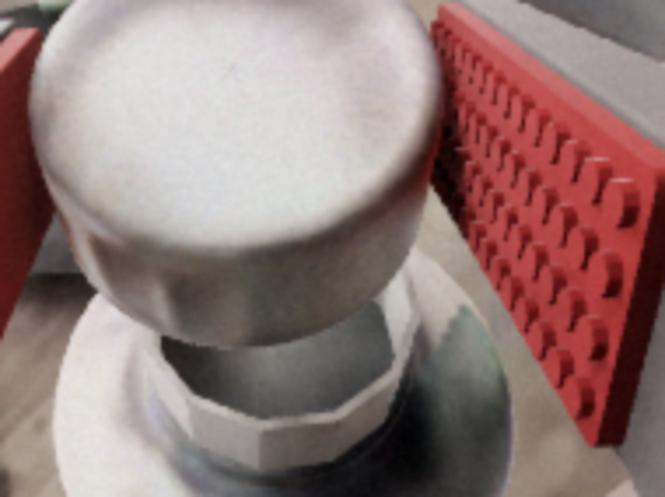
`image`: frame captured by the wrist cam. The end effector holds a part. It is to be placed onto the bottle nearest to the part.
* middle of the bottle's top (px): [276, 299]
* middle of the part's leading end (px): [239, 186]
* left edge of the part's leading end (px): [63, 191]
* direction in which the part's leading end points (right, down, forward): [0.08, 0.45, 0.89]

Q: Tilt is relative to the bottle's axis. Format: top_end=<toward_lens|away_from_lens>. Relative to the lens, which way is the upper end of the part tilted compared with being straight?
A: top_end=toward_lens

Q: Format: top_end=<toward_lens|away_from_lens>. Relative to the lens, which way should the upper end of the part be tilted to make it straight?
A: top_end=away_from_lens

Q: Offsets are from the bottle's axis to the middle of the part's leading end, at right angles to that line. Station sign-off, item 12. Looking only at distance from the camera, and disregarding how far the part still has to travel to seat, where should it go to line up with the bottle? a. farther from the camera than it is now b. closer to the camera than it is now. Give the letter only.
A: b

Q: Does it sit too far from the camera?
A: Yes.
